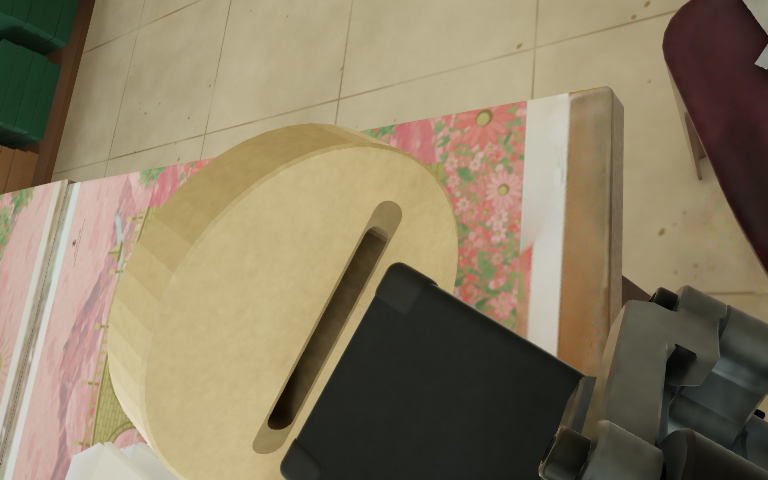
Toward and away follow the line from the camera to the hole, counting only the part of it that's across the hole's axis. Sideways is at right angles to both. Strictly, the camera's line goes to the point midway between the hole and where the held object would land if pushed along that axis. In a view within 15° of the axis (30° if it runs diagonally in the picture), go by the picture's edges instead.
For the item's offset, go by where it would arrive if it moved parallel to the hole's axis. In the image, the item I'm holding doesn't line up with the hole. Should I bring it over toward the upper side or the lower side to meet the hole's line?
upper
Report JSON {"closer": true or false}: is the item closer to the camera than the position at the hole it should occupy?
{"closer": true}
